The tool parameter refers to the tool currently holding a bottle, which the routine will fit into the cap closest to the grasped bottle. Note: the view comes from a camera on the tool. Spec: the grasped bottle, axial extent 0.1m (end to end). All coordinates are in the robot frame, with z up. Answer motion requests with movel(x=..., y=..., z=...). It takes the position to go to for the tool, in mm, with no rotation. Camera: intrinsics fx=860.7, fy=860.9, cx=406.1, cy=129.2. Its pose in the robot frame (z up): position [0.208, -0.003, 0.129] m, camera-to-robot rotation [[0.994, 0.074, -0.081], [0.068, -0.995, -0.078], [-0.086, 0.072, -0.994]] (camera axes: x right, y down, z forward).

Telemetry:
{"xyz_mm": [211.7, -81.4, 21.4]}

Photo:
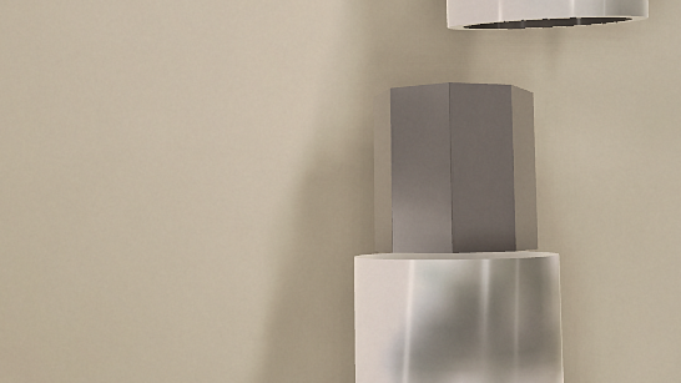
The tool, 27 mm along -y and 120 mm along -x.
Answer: movel(x=91.7, y=-108.4, z=21.4)
